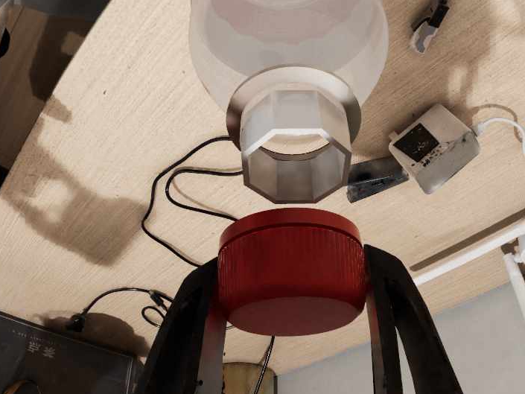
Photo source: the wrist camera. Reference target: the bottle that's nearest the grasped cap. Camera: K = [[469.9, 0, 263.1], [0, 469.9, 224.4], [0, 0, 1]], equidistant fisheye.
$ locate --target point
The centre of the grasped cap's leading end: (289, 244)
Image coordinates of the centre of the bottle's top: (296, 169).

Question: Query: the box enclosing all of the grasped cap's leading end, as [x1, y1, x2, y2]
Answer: [218, 207, 360, 272]

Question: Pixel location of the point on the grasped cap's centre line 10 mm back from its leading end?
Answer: (292, 287)

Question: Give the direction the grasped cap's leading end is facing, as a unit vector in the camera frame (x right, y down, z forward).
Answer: [-0.02, -0.87, 0.49]

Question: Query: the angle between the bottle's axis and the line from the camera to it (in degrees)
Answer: 46

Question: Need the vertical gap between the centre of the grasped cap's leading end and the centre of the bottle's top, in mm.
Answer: 14

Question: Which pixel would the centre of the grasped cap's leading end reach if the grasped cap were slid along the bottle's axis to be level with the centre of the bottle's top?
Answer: (288, 195)

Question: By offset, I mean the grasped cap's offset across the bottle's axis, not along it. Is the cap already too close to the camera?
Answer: No

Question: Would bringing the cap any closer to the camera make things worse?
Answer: No

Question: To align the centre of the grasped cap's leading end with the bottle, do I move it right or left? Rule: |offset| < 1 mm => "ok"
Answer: right

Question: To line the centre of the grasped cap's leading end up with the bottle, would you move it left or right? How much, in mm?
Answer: 2 mm right

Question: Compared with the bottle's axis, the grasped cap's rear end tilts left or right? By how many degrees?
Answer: 1° right

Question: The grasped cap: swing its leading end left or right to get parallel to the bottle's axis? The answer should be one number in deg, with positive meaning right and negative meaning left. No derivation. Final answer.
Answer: 1

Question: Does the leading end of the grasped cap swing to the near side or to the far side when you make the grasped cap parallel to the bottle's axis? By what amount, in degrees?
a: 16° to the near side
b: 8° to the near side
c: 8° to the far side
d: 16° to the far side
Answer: c

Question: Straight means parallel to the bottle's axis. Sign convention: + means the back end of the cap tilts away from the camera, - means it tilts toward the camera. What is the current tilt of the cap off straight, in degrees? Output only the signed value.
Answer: +8

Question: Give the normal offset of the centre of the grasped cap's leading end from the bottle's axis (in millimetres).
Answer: 9
